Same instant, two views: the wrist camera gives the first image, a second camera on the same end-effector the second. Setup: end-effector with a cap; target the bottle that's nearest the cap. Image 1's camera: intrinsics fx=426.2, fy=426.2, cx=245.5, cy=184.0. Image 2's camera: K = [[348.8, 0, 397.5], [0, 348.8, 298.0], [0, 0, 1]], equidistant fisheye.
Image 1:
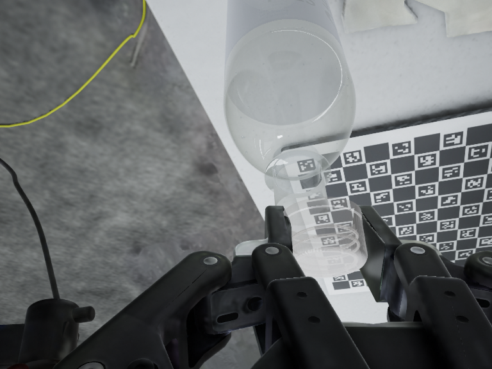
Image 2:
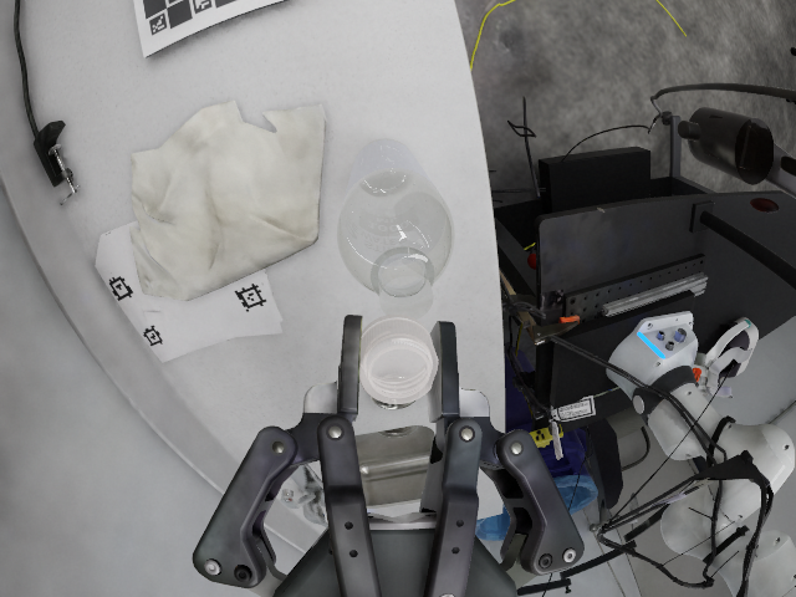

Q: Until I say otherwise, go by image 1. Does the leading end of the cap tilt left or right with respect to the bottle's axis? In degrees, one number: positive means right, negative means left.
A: 2

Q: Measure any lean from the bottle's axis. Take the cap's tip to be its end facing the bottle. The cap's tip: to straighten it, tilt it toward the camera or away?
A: Away, by 10°.

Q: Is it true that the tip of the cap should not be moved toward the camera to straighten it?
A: Yes

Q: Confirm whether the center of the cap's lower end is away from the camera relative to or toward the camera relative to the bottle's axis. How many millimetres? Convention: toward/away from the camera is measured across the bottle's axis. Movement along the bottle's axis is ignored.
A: 13.0 mm toward

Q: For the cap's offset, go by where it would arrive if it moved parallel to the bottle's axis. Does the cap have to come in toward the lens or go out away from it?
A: out

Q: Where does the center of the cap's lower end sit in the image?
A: [320, 217]

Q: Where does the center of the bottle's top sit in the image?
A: [298, 178]

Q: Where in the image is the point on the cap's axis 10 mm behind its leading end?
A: [323, 240]

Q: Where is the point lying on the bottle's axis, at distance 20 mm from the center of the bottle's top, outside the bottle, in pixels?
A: [302, 211]

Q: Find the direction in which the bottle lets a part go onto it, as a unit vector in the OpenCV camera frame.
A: [-0.01, -0.73, 0.68]

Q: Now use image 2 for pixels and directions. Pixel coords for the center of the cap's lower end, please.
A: [394, 348]

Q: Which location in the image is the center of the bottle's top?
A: [403, 278]

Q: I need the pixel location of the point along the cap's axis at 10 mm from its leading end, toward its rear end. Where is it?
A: [397, 360]

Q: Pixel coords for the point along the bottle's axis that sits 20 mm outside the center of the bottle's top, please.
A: [406, 301]

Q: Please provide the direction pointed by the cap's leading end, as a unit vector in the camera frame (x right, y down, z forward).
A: [-0.09, -0.37, 0.92]

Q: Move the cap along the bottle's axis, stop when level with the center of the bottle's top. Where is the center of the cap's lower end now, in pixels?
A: [390, 302]

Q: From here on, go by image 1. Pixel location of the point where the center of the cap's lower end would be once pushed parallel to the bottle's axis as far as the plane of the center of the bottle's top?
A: [310, 156]

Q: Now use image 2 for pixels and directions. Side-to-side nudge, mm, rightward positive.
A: 7.4 mm

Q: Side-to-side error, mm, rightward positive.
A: -7.4 mm
